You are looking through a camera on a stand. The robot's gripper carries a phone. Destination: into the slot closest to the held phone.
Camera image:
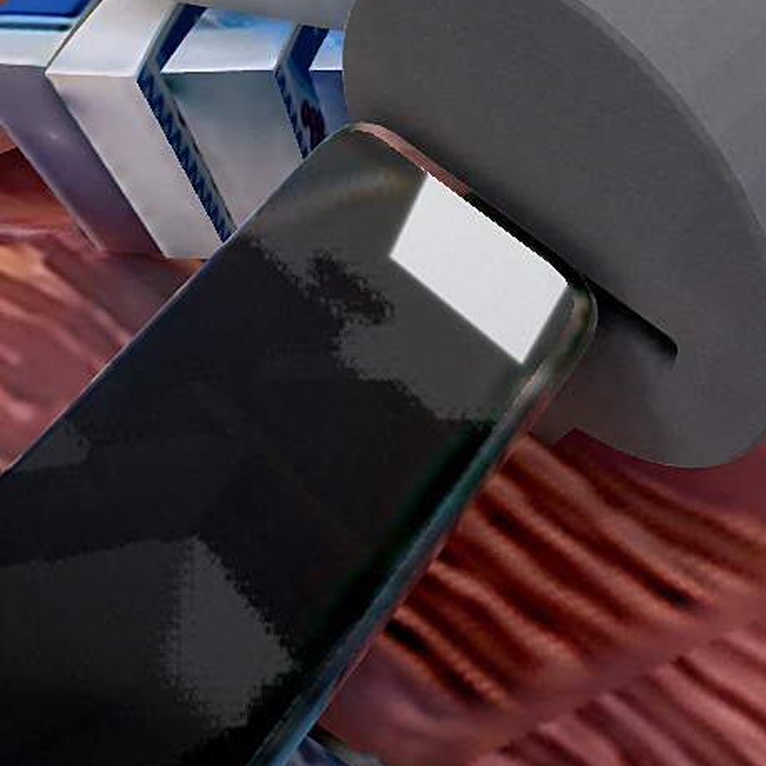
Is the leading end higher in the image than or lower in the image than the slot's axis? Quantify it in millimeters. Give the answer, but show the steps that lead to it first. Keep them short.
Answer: Leading end at [479, 197], slot at [525, 250]
Gap along the axis ≈ 1.6 mm
Pushed straight in, it lands at [486, 193]
Its miss has a component of 69.1 px up in the image
Scale that way ≈ 5.61 px/mm
Offset = 69.1 / 5.61 = 12.3 mm
So: Higher, 12.3 mm
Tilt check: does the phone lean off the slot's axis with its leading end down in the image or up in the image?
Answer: Up
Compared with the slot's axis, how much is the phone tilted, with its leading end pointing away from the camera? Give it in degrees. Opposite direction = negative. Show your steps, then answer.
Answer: If it were straight, the phone would be seen about 62° from end-on
It's seen about 83° from end-on
Its tail end leans 83 - 62 = 21° away from the camera, so its leading end points towards the camera
So: -21
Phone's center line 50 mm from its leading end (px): [294, 418]
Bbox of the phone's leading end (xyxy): [369, 112, 601, 292]
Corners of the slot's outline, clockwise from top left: [400, 139], [680, 345], [668, 377], [406, 177]
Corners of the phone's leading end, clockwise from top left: [369, 112], [591, 275], [601, 292], [390, 135]
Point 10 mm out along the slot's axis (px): [485, 281]
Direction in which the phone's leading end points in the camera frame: [0.64, -0.77, 0.06]
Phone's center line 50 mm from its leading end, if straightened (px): [231, 373]
